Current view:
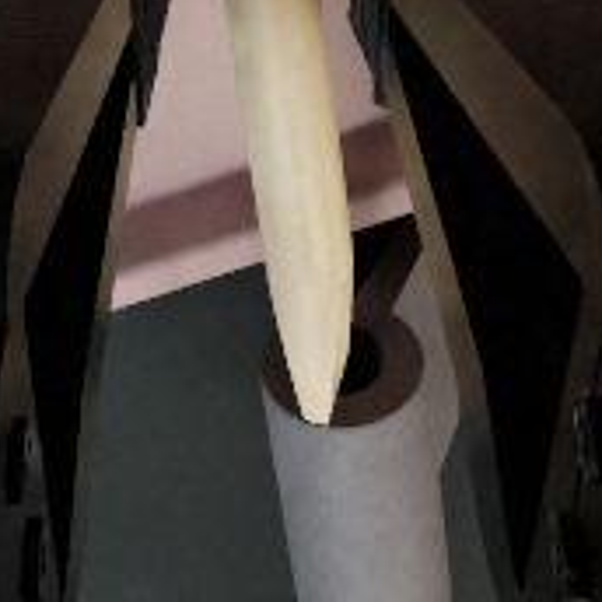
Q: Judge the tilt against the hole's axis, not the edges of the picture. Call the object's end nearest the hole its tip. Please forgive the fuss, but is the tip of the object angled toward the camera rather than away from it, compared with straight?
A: No
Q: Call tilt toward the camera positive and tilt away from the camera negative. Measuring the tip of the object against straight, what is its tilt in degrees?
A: -3°
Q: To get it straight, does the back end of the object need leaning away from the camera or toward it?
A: Away from the camera
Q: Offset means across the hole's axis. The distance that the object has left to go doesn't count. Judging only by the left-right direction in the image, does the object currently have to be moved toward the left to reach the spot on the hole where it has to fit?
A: No
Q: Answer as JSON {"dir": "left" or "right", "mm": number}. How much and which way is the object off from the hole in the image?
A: {"dir": "left", "mm": 2.6}
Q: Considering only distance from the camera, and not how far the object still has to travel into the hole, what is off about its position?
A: It is too close to the camera
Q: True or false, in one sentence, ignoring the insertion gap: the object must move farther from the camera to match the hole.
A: True, it must move farther from the camera.
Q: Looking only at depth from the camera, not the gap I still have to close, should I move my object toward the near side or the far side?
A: Toward the far side.
